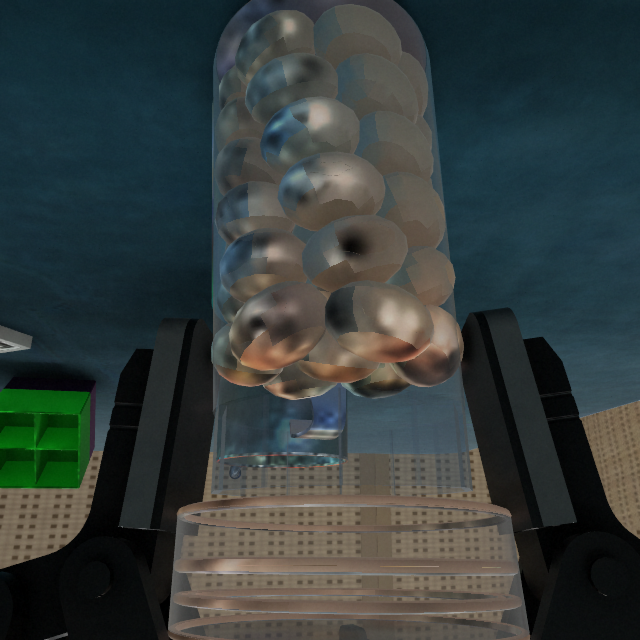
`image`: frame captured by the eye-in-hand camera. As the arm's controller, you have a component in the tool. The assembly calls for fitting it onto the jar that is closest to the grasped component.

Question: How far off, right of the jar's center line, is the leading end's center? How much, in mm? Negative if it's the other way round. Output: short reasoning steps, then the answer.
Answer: Leading end at (342, 513), jar at (341, 492)
Gap along the axis ≈ 3.9 mm
Pushed straight on, it lands at (341, 490)
Its miss has a component of 0.6 px right
Scale that way ≈ 5.54 px/mm
Offset = 0.6 / 5.54 = 0.1 mm
So: 0.1
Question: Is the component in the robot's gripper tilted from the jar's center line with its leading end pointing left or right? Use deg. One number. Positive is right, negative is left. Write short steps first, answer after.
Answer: Leading end at (342, 513)
10 mm back along its center line: (342, 578)
If it were straight, that would be at (343, 578)
The difference has a component of 0.8 px left
At about 6.09 px/mm, that's 0.8 / 6.09 = 0.1 mm
Its back end leans asin(0.1 / 10) = 1° that way, so its leading end points right
So: 1
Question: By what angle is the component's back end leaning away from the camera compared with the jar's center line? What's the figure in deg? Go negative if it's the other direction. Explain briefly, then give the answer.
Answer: If it were straight, the component would be seen about 89° from end-on
It's seen about 85° from end-on
Its back end leans 89 - 85 = 4° toward the camera, so its leading end points away from the camera
So: -4
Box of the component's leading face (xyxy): [177, 493, 510, 525]
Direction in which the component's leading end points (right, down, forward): [0.01, -0.91, 0.41]
